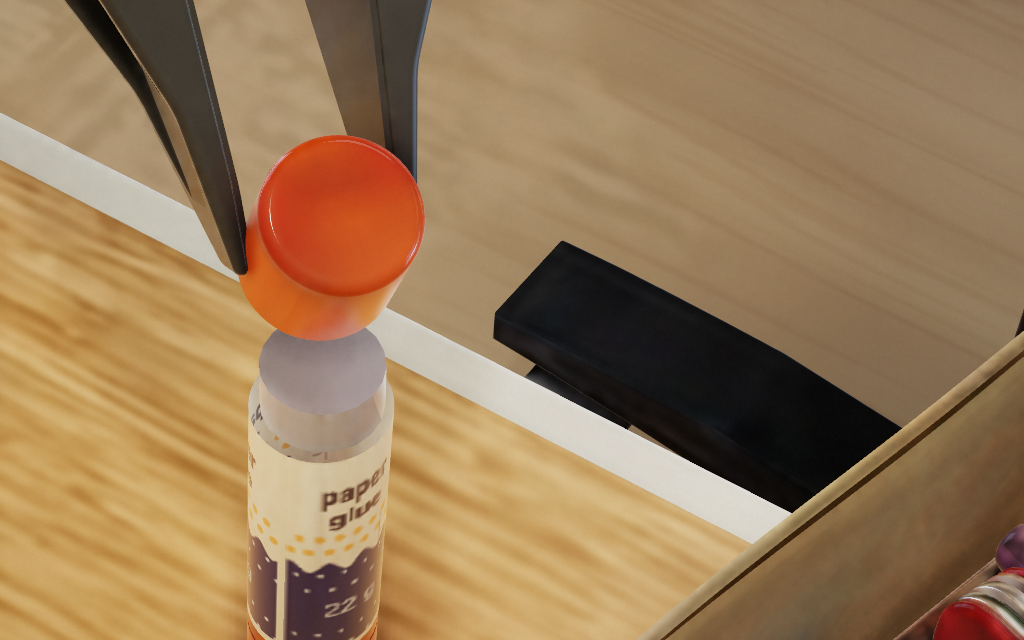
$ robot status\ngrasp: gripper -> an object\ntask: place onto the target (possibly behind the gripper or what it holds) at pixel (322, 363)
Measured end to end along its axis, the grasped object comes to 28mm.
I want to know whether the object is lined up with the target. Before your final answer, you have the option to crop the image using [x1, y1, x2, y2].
[70, 30, 540, 500]
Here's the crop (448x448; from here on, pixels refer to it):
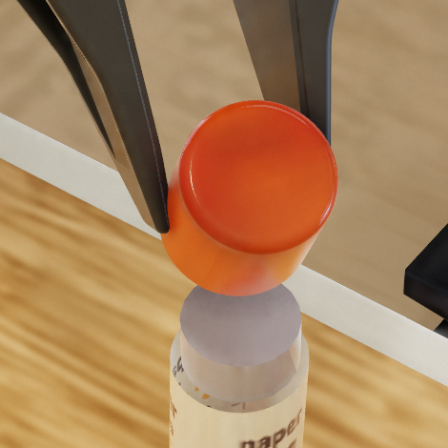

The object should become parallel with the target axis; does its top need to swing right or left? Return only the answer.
Left

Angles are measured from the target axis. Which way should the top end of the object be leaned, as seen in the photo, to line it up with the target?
Left

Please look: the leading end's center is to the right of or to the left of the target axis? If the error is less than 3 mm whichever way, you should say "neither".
neither

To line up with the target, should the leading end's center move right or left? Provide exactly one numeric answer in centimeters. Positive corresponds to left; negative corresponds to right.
-0.09

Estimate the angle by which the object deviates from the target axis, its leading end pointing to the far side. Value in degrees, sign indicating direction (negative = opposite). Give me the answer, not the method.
23

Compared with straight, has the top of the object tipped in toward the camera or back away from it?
It has tipped 23 degrees in toward the camera.

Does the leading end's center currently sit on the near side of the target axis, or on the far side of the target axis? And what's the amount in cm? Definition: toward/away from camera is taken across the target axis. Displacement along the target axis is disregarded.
0.19 cm to the far side

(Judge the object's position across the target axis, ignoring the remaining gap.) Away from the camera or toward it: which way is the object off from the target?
away
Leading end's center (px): (236, 221)
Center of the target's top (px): (240, 318)
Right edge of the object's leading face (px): (312, 224)
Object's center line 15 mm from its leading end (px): (247, 196)
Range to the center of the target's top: 47.2 cm
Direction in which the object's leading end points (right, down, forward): [-0.19, 0.26, 0.95]
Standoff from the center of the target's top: 2.48 cm
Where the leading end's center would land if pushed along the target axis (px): (235, 309)
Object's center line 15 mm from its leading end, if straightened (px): (236, 164)
